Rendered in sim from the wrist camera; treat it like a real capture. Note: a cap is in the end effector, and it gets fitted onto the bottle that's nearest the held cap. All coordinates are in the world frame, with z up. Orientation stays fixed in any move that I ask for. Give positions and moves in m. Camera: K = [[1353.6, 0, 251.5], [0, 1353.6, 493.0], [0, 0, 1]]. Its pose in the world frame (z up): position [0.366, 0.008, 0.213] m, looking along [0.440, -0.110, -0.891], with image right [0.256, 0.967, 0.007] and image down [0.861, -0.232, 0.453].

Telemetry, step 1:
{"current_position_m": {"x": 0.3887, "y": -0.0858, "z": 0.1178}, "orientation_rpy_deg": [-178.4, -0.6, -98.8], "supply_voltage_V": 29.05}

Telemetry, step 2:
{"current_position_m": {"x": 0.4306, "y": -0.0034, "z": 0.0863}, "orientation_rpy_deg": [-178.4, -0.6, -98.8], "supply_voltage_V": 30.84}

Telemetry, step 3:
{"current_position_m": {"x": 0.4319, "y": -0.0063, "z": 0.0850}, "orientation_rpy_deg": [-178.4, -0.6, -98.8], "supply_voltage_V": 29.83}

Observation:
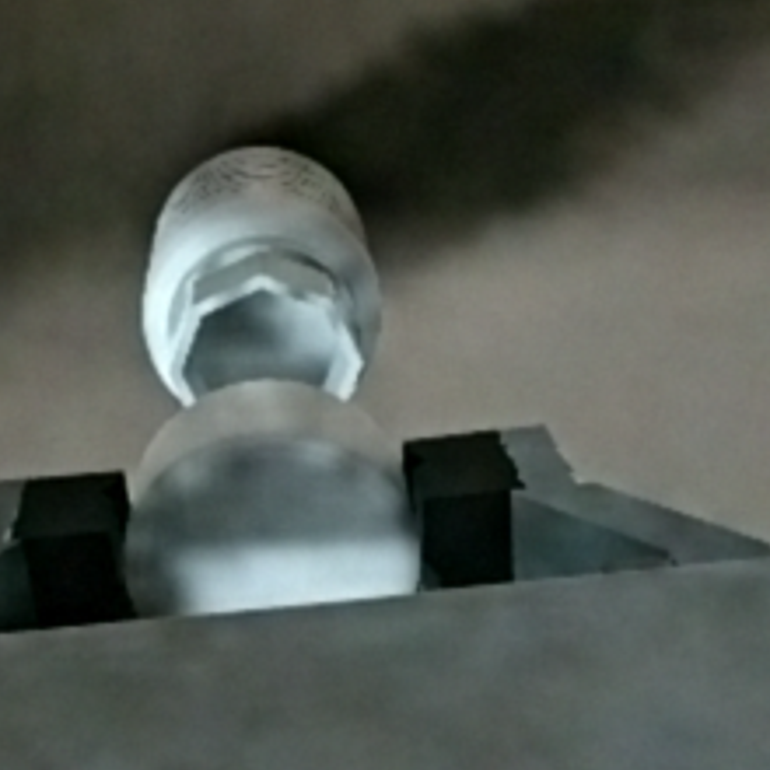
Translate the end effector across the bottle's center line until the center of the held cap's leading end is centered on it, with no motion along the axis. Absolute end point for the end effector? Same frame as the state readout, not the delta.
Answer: {"x": 0.4280, "y": -0.0054, "z": 0.0850}

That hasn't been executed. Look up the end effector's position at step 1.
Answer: {"x": 0.3887, "y": -0.0858, "z": 0.1178}

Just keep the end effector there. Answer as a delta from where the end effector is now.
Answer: {"x": 0.0000, "y": 0.0000, "z": 0.0000}
